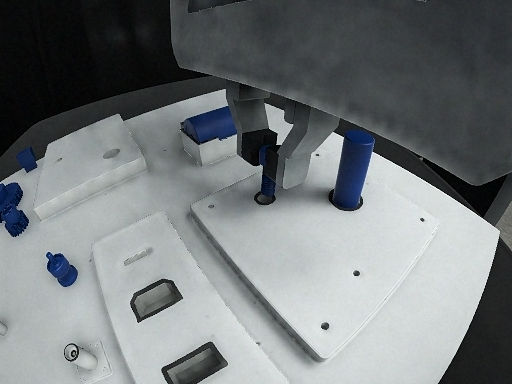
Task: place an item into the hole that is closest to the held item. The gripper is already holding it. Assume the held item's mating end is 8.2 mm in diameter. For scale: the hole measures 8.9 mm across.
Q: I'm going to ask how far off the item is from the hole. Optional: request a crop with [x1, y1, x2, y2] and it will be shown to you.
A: [230, 130, 330, 230]
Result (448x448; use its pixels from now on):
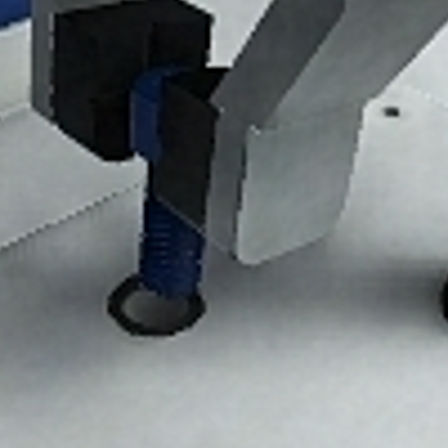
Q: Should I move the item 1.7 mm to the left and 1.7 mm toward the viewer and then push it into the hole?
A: No. Swing the item's top 5° to the left and 5° toward the viewer, pivoting on its leading end. Then make that move, and guide it straight in.
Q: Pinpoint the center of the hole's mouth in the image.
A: (156, 303)
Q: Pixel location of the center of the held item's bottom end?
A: (168, 281)
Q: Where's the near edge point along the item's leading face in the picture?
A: (169, 300)
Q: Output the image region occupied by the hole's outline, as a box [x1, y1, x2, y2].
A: [122, 282, 189, 326]
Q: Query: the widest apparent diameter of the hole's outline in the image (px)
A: 68
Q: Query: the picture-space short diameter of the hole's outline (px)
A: 44
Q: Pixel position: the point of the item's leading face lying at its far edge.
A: (168, 263)
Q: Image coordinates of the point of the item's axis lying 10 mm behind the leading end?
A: (175, 217)
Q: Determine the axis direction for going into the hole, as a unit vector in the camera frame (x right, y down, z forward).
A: [0.04, 0.77, 0.64]
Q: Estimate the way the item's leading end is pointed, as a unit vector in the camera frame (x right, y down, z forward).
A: [-0.05, 0.81, 0.58]
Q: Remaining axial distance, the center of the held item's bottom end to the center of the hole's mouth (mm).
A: 2.3 mm
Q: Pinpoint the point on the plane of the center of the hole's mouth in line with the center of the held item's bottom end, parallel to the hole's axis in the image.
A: (169, 295)
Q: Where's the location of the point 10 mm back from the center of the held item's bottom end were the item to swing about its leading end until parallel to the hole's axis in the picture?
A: (167, 221)
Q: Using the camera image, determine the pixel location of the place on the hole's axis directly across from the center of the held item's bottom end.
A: (155, 290)
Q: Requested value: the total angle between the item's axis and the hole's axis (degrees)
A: 7
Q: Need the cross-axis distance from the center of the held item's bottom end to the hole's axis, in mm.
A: 2.4
